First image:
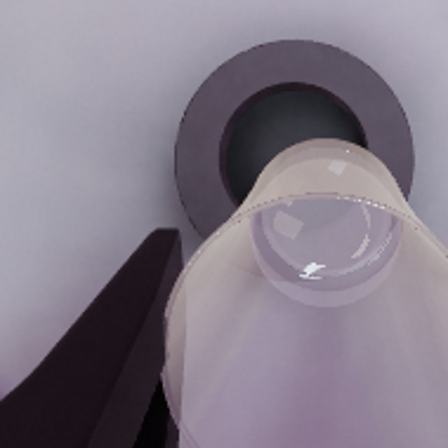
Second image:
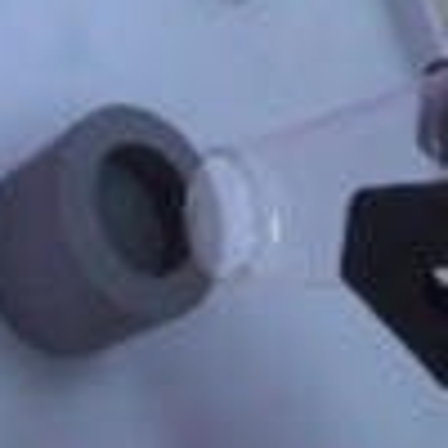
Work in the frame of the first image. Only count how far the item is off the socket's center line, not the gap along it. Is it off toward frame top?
No

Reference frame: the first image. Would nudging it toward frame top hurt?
No

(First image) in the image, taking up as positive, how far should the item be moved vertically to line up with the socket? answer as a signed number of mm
+9.3 mm

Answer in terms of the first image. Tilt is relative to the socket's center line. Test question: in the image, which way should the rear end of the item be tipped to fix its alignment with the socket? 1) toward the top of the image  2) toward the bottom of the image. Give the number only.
1

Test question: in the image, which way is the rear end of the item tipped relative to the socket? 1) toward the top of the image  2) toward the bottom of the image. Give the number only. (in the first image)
2

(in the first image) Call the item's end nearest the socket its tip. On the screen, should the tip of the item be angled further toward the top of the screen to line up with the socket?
No

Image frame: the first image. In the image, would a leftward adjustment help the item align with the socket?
Yes
